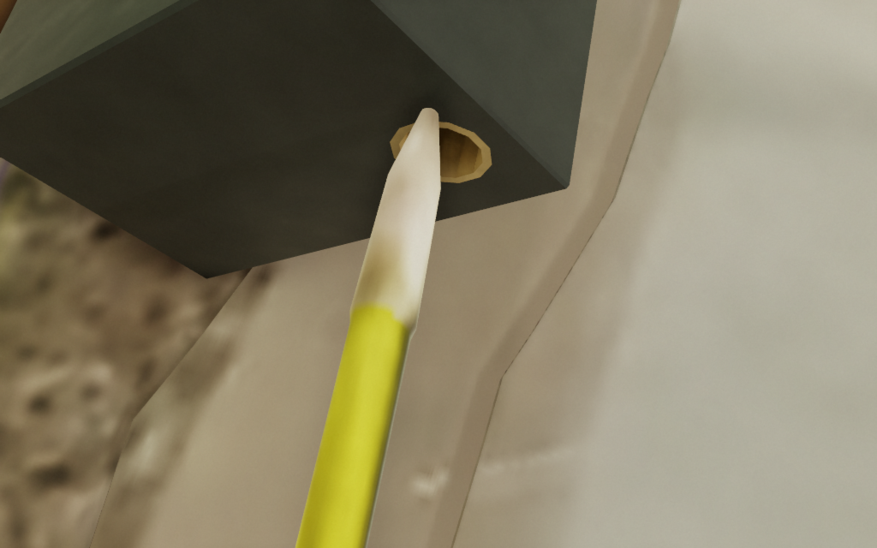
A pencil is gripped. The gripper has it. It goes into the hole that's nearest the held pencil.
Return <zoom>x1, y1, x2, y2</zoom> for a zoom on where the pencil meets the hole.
<zoom>150, 0, 610, 460</zoom>
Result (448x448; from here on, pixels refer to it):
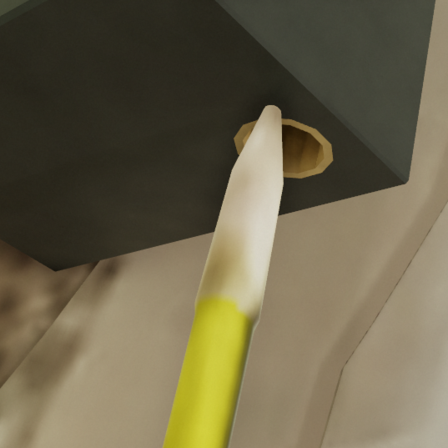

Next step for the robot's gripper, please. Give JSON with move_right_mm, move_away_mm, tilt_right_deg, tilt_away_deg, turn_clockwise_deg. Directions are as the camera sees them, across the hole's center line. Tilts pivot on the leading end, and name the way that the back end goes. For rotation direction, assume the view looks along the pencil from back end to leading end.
{"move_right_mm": 2.1, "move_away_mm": 7.9, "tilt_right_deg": 0, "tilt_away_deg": 0, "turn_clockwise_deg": 0}

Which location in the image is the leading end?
[272, 110]

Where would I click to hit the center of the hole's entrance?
[283, 149]

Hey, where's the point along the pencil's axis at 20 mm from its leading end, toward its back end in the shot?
[234, 278]

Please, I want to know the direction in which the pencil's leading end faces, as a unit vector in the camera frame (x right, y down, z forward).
[0.18, -0.88, 0.44]

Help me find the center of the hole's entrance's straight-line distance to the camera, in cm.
10.8 cm

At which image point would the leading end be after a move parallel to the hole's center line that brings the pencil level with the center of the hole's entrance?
[274, 104]

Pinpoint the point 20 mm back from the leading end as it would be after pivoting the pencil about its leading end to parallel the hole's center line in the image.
[233, 278]

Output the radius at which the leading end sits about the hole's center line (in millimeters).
8

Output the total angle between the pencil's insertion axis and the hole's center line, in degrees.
0
